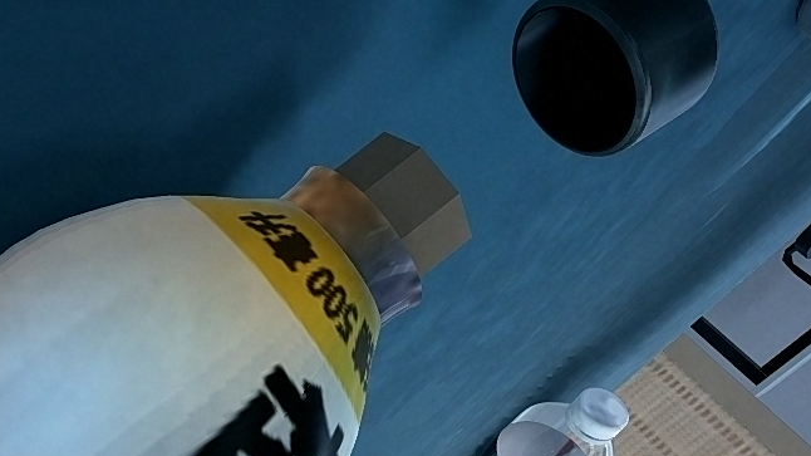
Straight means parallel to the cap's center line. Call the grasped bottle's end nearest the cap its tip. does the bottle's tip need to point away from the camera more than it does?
yes

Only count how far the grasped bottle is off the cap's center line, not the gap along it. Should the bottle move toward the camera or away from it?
toward

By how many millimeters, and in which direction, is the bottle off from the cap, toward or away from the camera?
3.2 mm away from the camera

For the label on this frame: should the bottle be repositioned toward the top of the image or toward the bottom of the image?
Top

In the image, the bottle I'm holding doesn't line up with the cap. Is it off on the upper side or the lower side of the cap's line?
lower

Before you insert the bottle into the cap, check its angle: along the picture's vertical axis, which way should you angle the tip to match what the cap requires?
Down
